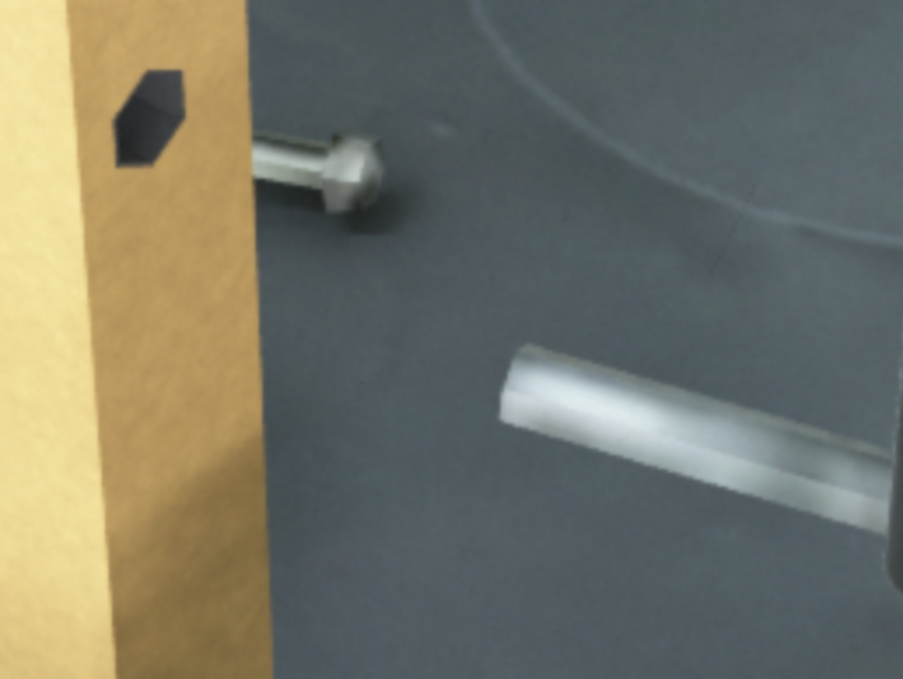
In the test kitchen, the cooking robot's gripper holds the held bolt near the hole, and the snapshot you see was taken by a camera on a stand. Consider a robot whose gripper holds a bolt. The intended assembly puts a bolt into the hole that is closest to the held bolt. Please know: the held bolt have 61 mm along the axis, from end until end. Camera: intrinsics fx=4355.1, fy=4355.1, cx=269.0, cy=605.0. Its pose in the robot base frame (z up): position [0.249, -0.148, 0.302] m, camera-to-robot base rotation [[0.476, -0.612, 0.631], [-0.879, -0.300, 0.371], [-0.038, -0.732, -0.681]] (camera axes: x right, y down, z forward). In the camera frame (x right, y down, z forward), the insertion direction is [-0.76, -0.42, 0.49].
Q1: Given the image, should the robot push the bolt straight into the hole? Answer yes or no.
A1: No. Swing the bolt's rear end 10 deg toward the bottom of the picture and 17 deg nearer to the camera, pivoting on its leading end. Shift the bolt 5.0 mm toward the top of the picture. Then guide it straight in.
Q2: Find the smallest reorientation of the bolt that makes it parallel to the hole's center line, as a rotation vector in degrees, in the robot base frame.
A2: [-5, 1, -18]
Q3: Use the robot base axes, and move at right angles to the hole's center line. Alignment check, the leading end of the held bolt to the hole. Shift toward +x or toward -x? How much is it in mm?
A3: 3.5 mm +x
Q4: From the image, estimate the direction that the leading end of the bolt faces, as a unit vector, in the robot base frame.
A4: [-0.12, 0.99, 0.09]
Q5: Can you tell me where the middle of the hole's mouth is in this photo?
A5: (149, 118)
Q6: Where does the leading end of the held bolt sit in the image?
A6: (513, 382)
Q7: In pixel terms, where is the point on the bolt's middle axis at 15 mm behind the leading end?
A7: (738, 448)
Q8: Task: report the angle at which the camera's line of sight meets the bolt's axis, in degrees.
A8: 79
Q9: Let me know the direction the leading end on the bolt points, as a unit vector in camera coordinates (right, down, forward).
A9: [-0.93, -0.29, 0.23]
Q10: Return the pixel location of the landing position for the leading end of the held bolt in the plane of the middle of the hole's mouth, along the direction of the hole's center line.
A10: (117, 185)
